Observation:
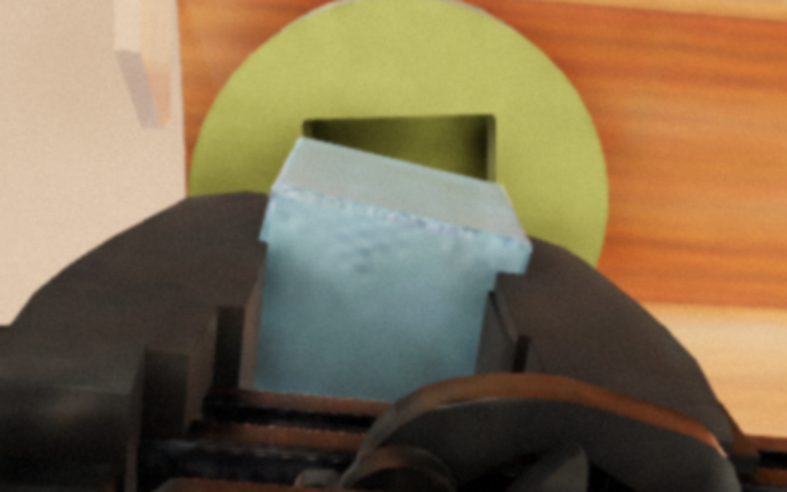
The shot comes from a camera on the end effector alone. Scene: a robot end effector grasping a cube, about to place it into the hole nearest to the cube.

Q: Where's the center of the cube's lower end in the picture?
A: (376, 260)

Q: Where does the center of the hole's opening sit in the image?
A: (402, 212)

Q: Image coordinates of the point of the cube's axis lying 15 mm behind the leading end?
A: (375, 299)

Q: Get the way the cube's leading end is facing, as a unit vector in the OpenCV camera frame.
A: [-0.10, -0.27, 0.96]

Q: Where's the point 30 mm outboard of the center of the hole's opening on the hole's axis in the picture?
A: (403, 272)

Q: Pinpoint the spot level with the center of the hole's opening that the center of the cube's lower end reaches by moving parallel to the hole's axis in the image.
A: (380, 206)

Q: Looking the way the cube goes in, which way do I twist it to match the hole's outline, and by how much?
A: Counterclockwise, 16°

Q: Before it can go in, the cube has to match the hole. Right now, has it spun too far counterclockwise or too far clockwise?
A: clockwise

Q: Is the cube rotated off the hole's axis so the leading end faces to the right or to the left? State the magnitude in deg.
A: 0°

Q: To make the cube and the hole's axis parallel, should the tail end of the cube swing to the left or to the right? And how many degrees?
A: 0°

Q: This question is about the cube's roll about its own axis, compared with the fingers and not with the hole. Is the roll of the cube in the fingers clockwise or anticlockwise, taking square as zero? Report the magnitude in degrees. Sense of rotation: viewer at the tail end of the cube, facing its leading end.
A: 7° clockwise

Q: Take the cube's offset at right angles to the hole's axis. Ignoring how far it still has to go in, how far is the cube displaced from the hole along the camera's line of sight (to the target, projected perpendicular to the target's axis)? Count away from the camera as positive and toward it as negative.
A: -0.9 mm

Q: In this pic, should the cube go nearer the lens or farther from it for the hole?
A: Farther
